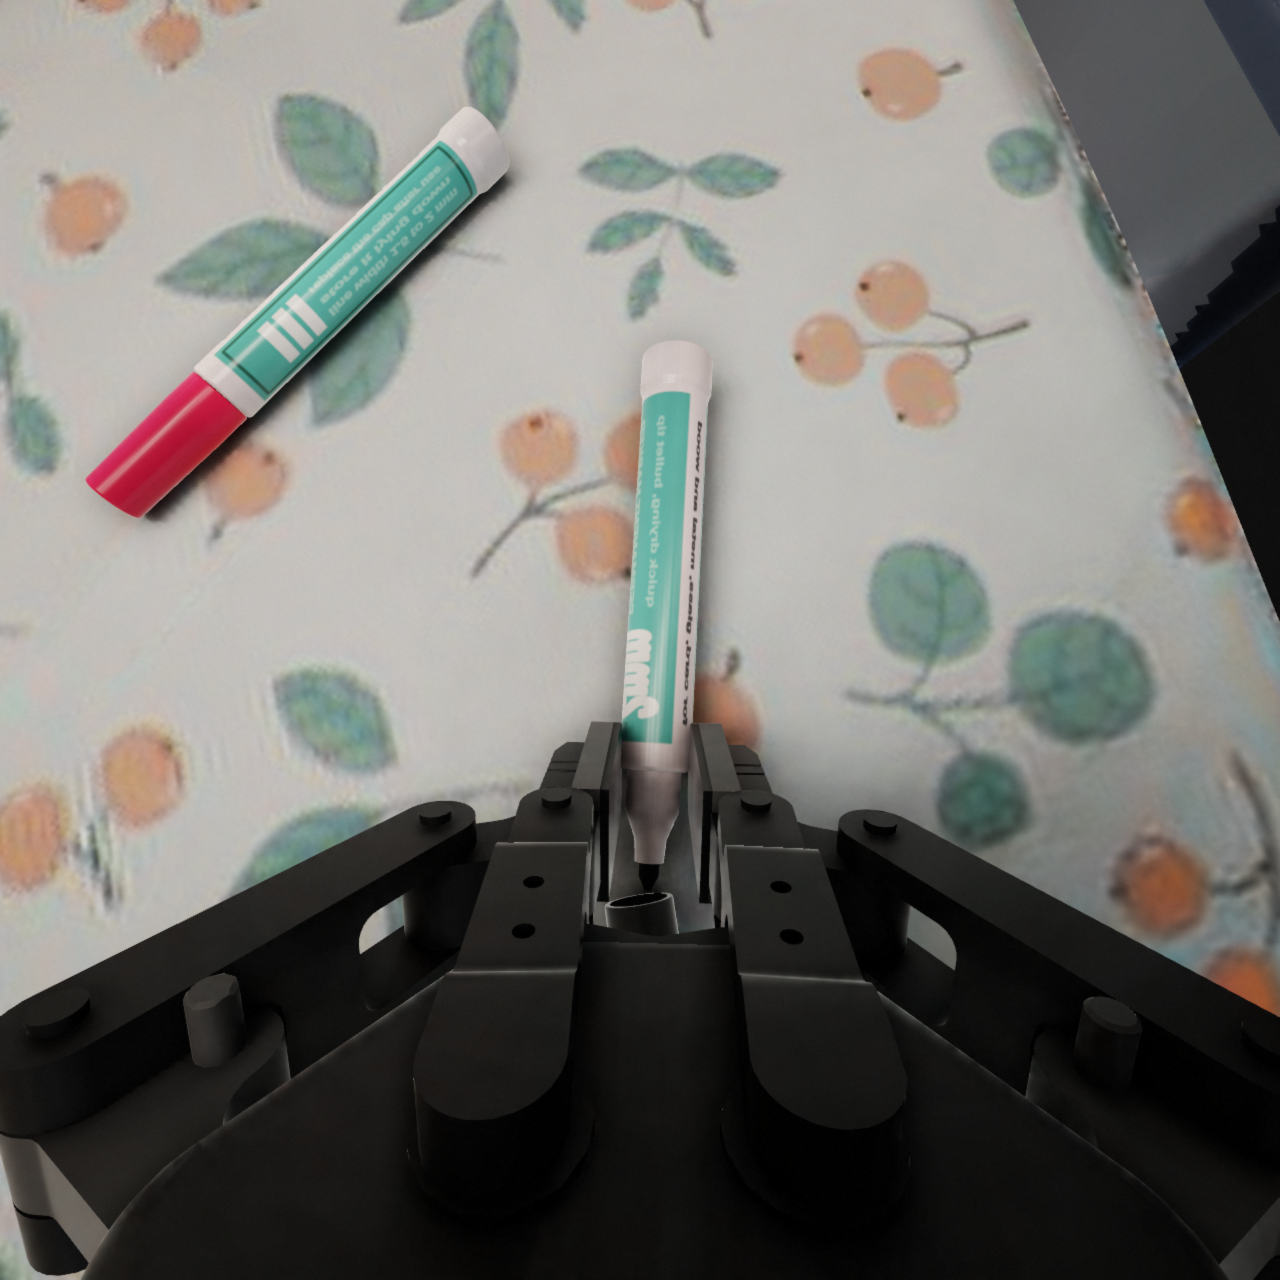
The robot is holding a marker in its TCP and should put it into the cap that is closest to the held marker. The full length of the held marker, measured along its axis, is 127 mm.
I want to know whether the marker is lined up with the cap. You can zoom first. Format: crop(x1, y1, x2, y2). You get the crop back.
crop(550, 740, 750, 940)
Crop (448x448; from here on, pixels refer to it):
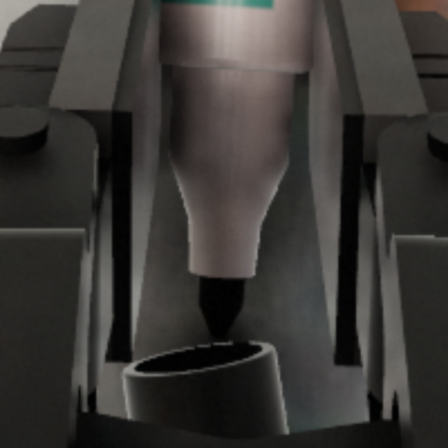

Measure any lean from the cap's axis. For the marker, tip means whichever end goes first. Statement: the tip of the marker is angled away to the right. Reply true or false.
false

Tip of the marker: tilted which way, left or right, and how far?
12° to the left

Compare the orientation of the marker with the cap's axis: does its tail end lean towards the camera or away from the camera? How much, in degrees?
Towards, 3°

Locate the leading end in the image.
(218, 335)

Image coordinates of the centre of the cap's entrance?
(198, 358)

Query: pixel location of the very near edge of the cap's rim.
(199, 369)

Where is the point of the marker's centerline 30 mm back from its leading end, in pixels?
(236, 28)

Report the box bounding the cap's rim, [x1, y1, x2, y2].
[134, 343, 262, 373]

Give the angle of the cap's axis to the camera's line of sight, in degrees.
81°

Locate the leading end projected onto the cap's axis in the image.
(195, 339)

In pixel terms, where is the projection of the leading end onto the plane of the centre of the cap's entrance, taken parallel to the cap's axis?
(221, 354)
